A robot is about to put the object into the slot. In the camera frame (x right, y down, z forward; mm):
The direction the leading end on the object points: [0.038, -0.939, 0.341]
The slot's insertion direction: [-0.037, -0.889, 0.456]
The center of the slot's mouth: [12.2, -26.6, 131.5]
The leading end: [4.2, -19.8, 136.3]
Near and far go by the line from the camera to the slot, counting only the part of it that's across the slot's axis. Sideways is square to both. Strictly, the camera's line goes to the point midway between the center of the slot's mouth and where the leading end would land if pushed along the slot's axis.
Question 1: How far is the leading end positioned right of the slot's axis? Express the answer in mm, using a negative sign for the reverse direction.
-8.9
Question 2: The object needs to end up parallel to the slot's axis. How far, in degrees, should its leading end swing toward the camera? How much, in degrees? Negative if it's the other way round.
-7
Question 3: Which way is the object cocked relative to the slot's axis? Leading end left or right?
right
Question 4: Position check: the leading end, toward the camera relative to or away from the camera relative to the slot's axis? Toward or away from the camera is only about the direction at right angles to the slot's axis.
away
